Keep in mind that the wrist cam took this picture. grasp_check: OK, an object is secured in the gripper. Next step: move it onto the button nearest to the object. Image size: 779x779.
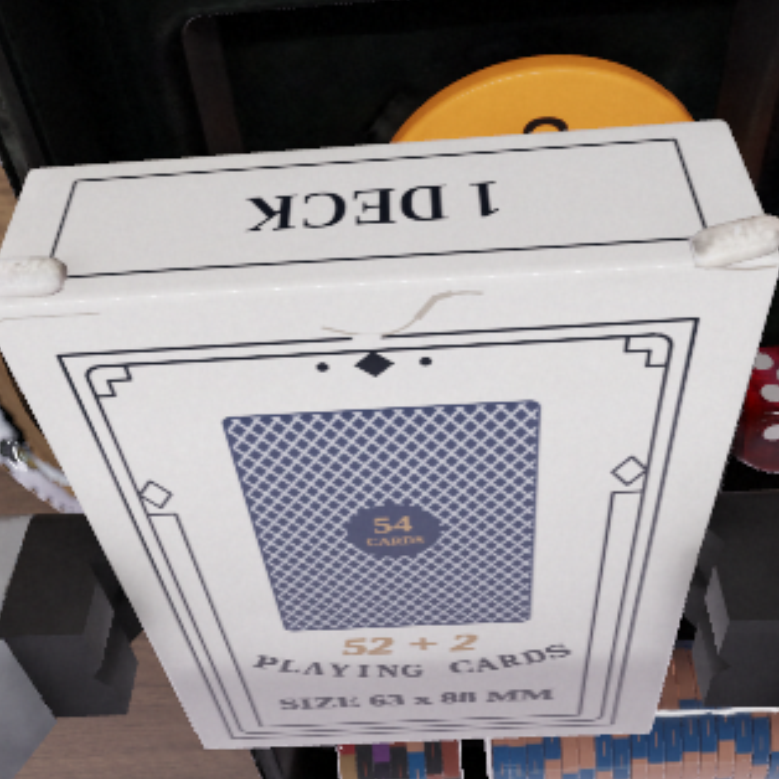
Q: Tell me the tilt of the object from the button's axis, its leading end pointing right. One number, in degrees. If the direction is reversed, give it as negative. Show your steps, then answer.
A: Leading end at x=401, y=444
10 mm back along its center line: x=402, y=512
If it were straight, that would be at x=403, y=511
The difference has a component of 1.5 px left
At about 8.59 px/mm, that's 1.5 / 8.59 = 0.2 mm
Its tail end leans asin(0.2 / 10) = 1° that way, so its leading end points right
Answer: 1
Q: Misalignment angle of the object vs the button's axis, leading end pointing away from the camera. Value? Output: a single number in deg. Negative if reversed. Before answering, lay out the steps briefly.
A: If it were straight, the object would be seen about 51° from end-on
It's seen about 52° from end-on
Its tail end leans 52 - 51 = 1° away from the camera, so its leading end points toward the camera
Answer: -1
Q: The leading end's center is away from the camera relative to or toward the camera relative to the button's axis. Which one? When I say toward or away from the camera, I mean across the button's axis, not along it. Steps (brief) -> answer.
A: Leading end at x=401, y=444, button at x=540, y=221
Gap along the axis ≈ 36.6 mm
Pushed straight on, it lands at x=392, y=250
Its miss has a component of 9.5 px away from the camera
Scale that way ≈ 5.31 px/mm
Offset = 9.5 / 5.31 = 1.8 mm
Answer: Away
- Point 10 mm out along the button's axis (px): x=549, y=266
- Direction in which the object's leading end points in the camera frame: [0.00, -0.74, 0.68]
